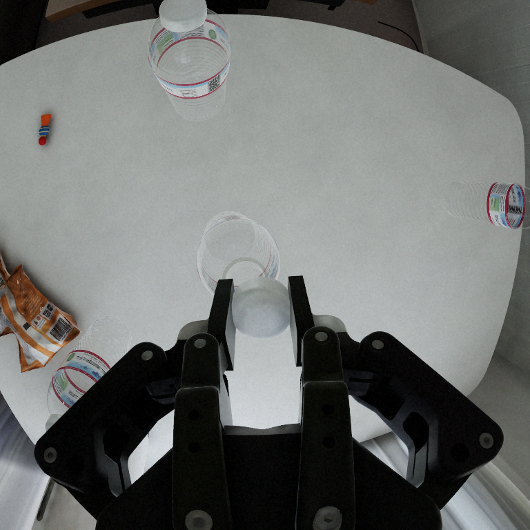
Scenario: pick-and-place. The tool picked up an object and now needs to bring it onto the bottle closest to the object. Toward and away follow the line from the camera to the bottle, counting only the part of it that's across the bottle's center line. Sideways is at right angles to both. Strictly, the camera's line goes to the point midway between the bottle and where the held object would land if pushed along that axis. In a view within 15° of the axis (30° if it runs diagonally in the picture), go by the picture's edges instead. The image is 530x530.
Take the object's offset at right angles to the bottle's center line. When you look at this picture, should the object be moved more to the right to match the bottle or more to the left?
left
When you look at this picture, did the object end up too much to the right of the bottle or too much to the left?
right
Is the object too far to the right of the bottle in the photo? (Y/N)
Y
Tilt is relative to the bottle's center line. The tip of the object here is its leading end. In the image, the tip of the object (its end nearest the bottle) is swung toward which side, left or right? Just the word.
right
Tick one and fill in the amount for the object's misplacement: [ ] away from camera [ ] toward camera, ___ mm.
Away from camera, 1 mm
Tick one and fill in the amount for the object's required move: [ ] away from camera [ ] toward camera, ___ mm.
Toward camera, 1 mm
